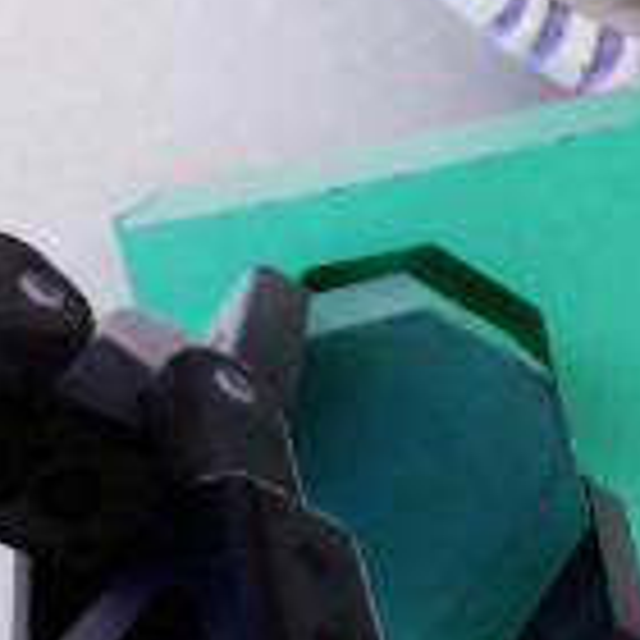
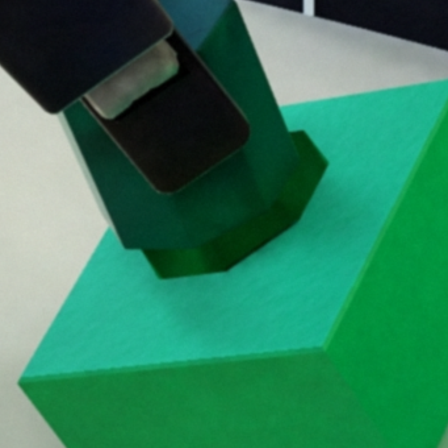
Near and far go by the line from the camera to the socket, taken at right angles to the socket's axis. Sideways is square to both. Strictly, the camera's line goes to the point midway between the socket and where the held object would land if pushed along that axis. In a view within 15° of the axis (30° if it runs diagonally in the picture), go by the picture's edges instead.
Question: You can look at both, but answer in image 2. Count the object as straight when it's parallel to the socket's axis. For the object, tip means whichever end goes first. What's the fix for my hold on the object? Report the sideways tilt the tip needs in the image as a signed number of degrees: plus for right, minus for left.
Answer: 10°
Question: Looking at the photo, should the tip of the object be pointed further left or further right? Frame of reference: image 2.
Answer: It should be pointed further right.
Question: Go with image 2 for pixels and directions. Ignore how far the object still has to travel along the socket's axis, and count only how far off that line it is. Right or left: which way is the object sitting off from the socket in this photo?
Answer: left
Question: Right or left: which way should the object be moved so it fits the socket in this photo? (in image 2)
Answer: right
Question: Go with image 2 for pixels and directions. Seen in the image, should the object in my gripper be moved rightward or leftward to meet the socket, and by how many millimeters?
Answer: Rightward, 3.5 mm
